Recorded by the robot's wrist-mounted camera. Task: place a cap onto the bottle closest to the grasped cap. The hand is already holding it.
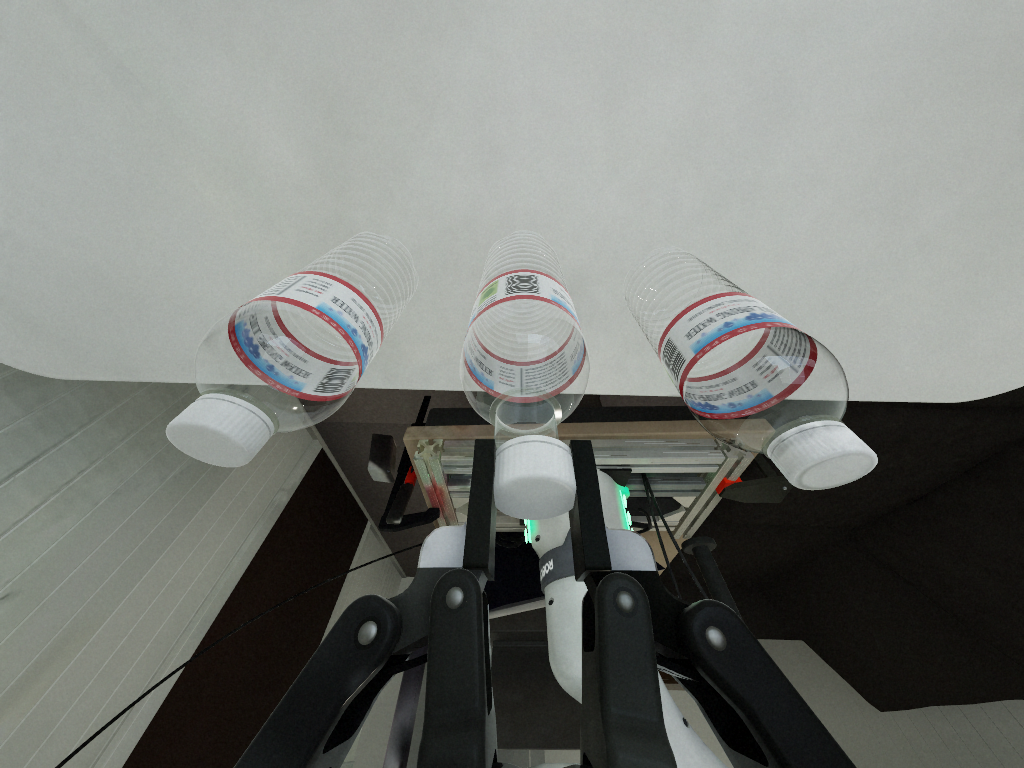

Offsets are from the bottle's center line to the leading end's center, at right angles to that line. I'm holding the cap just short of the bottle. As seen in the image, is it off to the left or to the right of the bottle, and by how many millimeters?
To the right, 2 mm

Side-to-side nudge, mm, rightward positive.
-2 mm
